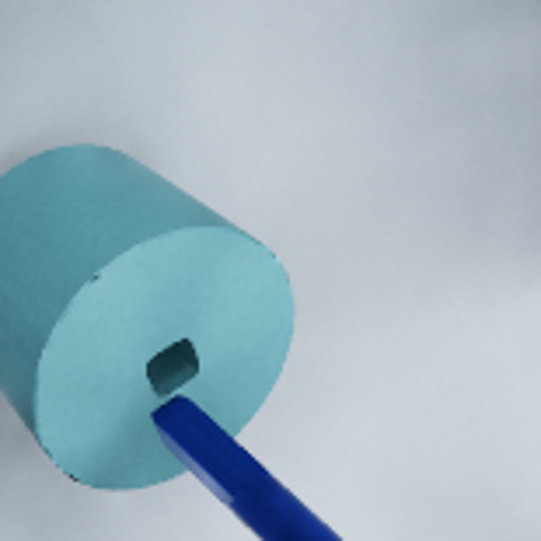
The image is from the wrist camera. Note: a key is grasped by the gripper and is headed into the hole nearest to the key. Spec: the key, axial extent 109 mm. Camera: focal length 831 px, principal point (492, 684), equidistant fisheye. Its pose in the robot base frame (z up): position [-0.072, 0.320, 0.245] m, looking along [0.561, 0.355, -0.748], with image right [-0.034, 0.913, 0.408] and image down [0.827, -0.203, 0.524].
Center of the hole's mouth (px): (173, 367)
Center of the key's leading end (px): (167, 413)
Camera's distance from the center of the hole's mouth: 17.2 cm
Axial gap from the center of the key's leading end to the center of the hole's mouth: 8.5 mm
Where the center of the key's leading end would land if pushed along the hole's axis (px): (147, 392)

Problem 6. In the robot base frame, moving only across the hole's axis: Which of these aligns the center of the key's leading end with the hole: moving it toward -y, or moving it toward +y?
+y

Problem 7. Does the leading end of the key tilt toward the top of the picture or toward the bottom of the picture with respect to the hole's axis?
Down

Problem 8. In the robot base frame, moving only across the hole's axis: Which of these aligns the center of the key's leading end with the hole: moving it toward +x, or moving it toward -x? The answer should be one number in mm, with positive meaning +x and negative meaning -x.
-4.0

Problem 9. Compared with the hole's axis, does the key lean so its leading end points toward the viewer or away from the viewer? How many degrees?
Toward, 0.9 deg

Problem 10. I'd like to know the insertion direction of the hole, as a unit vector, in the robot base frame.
[-0.38, -0.40, -0.84]

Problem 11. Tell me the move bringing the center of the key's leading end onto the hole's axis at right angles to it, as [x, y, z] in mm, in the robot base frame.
[-4.0, 5.8, -0.9]

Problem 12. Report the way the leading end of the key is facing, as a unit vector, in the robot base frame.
[-0.37, -0.43, -0.82]
